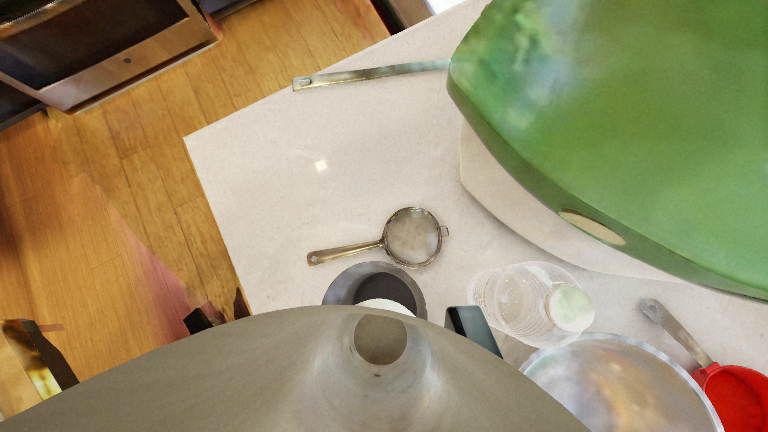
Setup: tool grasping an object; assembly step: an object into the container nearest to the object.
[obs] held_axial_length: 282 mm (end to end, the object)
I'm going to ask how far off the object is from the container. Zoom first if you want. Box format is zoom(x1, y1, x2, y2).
zoom(240, 142, 530, 432)
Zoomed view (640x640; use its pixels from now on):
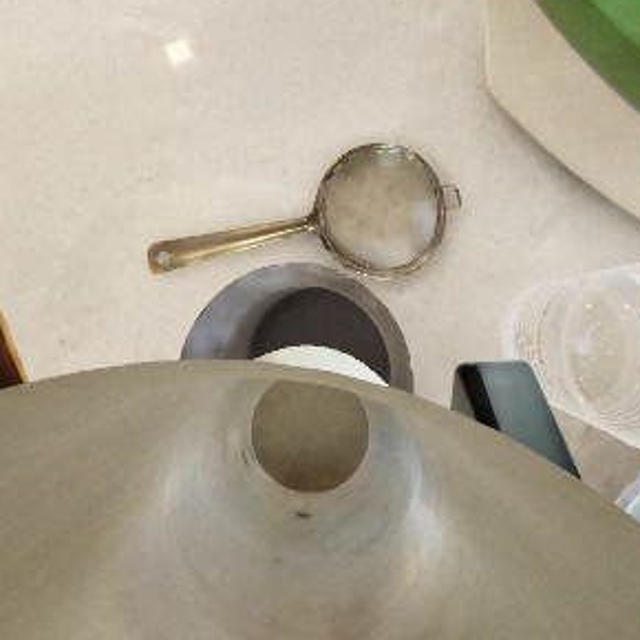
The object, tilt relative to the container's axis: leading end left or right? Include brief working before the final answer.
Leading end at (312, 422)
50 mm back along its center line: (311, 431)
If it were straight, that would be at (298, 447)
The difference has a component of 13.1 px right
At about 3.84 px/mm, that's 13.1 / 3.84 = 3.4 mm
Its rear end leans asin(3.4 / 50) = 4° that way, so its leading end points left
=> left
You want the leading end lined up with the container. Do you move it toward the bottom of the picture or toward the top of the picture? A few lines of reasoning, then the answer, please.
Leading end at (312, 422), container at (294, 384)
Gap along the axis ≈ 3.8 mm
Pushed straight in, it lands at (312, 420)
Its miss has a component of 35.9 px toward the bottom of the picture
Scale that way ≈ 3.16 px/mm
Offset = 35.9 / 3.16 = 11.4 mm
=> up
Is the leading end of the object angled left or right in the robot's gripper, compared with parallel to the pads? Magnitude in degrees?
1° right
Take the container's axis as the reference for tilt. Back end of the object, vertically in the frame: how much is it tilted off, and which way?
4°, up
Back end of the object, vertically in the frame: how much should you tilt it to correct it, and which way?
4°, down
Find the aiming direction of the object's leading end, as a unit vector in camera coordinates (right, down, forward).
[-0.01, 0.28, 0.96]
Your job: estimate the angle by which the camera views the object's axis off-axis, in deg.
3
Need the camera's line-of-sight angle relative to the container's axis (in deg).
7
